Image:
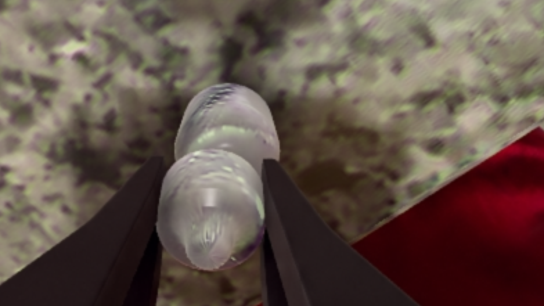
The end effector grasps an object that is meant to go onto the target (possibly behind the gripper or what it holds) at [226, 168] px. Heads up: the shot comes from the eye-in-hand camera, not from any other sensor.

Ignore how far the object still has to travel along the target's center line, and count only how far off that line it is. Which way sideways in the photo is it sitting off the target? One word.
left
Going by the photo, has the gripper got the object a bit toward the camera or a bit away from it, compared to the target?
A bit toward the camera, 5.5 mm.
